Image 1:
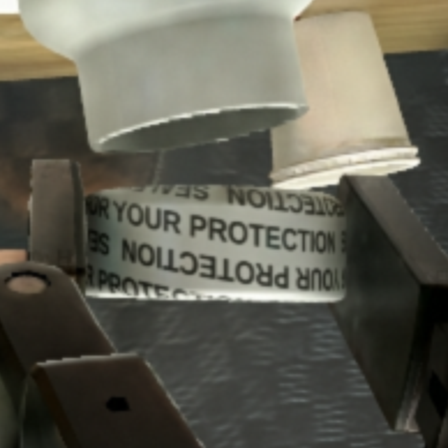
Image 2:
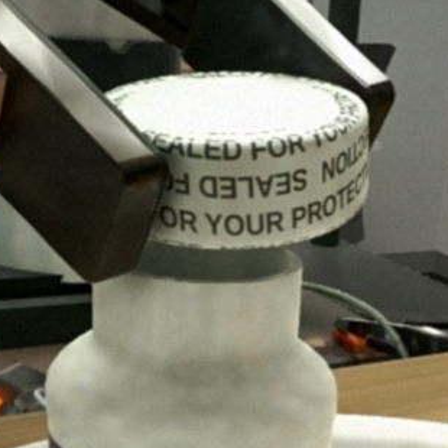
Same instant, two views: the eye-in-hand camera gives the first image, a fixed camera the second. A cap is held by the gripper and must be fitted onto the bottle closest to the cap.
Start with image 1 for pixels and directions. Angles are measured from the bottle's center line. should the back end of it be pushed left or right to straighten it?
right
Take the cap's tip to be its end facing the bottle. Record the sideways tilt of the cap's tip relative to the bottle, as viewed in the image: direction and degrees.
Right, 10°
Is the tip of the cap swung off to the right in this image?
Yes.
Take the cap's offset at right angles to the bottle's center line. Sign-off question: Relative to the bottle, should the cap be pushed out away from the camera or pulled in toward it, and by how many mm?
In toward the camera, 6 mm
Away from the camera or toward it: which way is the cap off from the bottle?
away
